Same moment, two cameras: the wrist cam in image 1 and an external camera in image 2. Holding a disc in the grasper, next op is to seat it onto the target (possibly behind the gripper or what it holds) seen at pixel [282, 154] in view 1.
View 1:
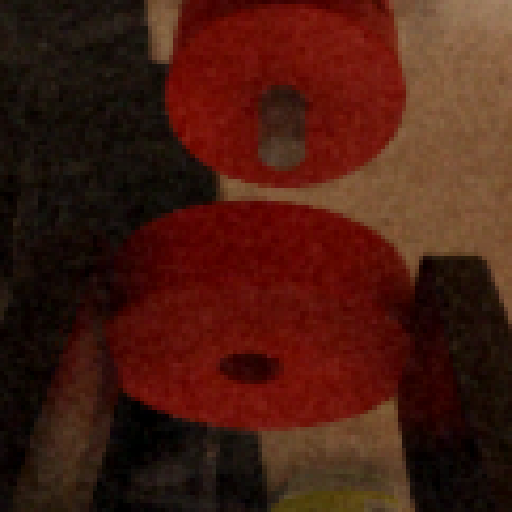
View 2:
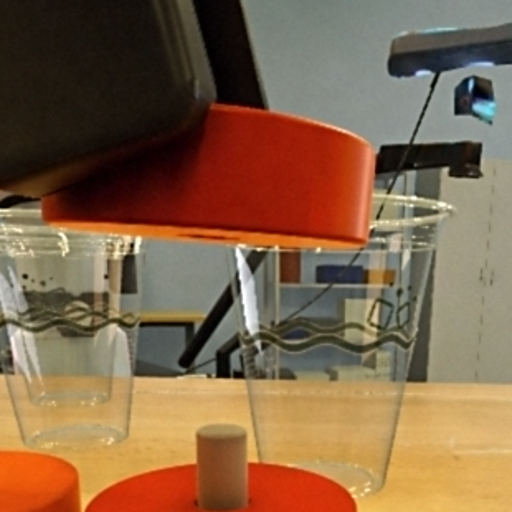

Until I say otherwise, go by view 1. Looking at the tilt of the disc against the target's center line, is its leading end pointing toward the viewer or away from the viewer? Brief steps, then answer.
If it were straight, the disc would be seen about 55° from end-on
It's seen about 58° from end-on
Its back end leans 58 - 55 = 3° away from the viewer, so its leading end points toward the viewer
So: toward

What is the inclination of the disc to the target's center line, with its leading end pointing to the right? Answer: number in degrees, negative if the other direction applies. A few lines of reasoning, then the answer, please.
Leading end at (259, 294)
10 mm back along its center line: (256, 368)
If it were straight, that would be at (257, 366)
The difference has a component of 1.2 px to the left
At about 8.83 px/mm, that's 1.2 / 8.83 = 0.1 mm
Its back end leans asin(0.1 / 10) = 1° that way, so its leading end points to the right
So: 1
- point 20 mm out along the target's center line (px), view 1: (282, 268)
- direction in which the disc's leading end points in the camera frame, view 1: [0.02, -0.76, 0.65]
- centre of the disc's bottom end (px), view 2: (211, 237)
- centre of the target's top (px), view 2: (221, 428)
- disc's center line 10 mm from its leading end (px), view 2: (213, 145)
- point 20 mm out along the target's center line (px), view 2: (218, 272)
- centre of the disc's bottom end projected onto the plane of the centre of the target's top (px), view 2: (216, 433)
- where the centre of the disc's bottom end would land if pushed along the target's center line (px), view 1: (263, 154)

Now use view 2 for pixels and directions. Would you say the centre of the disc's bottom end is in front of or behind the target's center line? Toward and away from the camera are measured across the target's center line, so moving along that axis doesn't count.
in front

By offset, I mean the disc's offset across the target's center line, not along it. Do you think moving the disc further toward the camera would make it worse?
Yes

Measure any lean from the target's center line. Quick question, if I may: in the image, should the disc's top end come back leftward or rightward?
It should come back 3° leftward.
